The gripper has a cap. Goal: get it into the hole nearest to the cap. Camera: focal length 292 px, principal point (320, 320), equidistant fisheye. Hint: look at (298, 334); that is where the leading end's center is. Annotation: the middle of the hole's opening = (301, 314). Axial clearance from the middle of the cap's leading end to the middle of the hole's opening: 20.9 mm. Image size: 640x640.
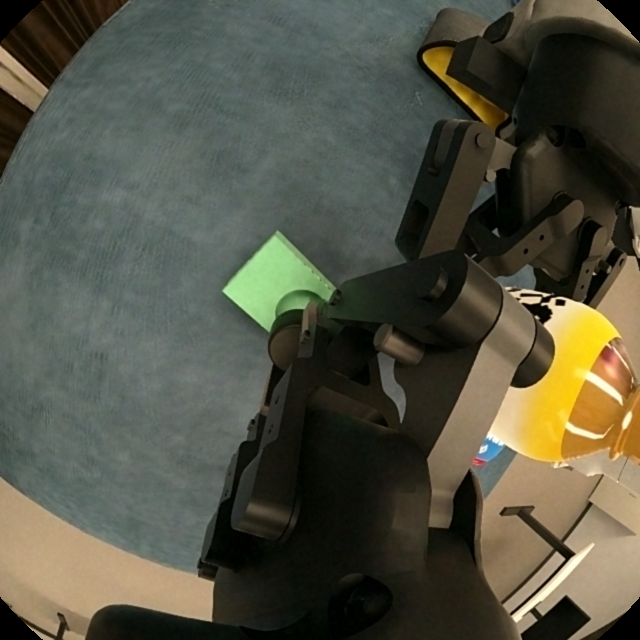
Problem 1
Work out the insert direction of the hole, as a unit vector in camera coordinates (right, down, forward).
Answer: [-0.07, -0.43, 0.90]
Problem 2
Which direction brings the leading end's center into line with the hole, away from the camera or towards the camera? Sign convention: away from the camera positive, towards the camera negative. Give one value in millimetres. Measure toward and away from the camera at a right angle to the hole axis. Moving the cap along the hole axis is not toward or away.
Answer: -2
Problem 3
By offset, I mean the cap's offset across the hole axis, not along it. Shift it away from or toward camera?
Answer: Toward
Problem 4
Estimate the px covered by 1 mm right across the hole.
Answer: 1.7
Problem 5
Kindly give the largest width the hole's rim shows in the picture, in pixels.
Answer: 53 px
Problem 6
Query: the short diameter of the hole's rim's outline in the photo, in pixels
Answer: 48 px
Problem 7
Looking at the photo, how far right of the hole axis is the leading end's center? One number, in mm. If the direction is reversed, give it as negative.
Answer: -2
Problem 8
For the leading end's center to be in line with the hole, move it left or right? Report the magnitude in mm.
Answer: right, 2 mm
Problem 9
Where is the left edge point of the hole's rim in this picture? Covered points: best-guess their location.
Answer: (275, 314)
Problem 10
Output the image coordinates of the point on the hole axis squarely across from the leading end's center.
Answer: (302, 331)
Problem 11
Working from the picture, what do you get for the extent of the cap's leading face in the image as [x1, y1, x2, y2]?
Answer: [270, 308, 325, 357]
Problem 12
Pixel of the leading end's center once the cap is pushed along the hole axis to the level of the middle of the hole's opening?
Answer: (298, 317)
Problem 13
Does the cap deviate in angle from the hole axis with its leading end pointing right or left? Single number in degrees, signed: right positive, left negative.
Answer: 1
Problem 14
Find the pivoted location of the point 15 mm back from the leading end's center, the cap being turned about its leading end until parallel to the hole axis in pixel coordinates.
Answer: (298, 349)
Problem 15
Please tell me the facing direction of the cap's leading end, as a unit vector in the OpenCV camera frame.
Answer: [-0.05, -0.43, 0.90]
